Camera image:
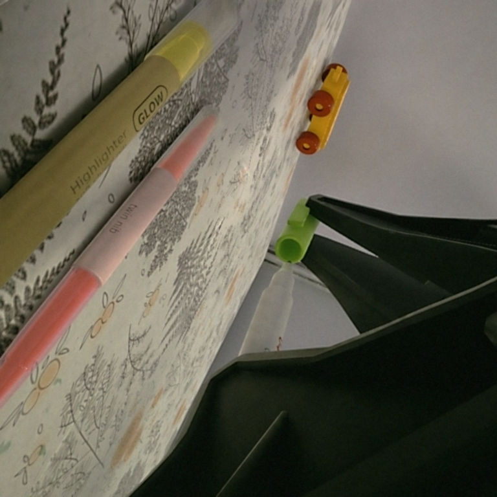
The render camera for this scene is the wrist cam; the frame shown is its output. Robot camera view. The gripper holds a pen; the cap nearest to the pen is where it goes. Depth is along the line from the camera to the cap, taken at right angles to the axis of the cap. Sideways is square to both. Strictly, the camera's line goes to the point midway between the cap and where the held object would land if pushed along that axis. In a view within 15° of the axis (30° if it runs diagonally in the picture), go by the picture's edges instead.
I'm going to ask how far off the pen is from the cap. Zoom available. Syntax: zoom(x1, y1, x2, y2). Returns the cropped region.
zoom(240, 200, 340, 300)
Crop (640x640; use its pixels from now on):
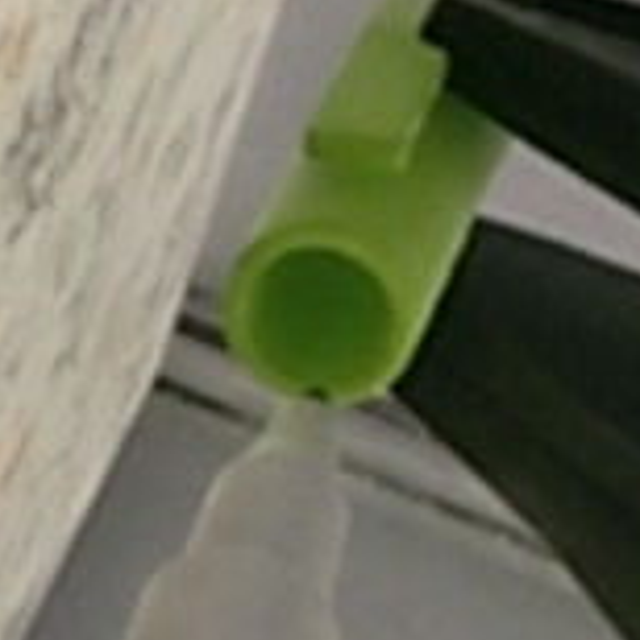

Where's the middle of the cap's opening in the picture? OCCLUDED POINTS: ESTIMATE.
(318, 315)

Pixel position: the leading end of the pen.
(318, 391)

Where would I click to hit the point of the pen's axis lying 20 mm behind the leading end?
(252, 591)

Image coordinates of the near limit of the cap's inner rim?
(349, 254)

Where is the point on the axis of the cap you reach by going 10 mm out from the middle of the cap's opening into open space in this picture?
(283, 383)

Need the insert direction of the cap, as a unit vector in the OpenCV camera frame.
[0.26, -0.36, 0.90]

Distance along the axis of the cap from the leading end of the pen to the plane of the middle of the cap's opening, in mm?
2.8 mm

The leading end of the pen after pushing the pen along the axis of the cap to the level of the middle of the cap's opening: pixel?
(328, 372)

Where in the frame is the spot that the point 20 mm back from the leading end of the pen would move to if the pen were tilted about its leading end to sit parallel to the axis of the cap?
(243, 543)

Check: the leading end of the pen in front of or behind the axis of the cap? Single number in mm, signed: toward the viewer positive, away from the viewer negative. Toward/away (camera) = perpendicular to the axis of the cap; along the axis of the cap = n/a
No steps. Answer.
-2.9

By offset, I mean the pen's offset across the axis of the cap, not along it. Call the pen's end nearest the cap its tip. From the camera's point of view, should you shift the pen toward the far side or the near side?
The near side

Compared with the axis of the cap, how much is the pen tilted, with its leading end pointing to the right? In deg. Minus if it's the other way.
-4

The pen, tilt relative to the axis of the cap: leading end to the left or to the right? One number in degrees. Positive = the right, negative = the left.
-4

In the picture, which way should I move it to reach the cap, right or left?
left

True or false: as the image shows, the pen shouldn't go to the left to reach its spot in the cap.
False

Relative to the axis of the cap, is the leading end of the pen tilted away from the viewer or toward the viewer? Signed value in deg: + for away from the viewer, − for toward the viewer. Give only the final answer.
-7

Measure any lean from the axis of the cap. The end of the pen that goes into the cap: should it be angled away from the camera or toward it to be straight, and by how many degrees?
Away from the camera, 7°
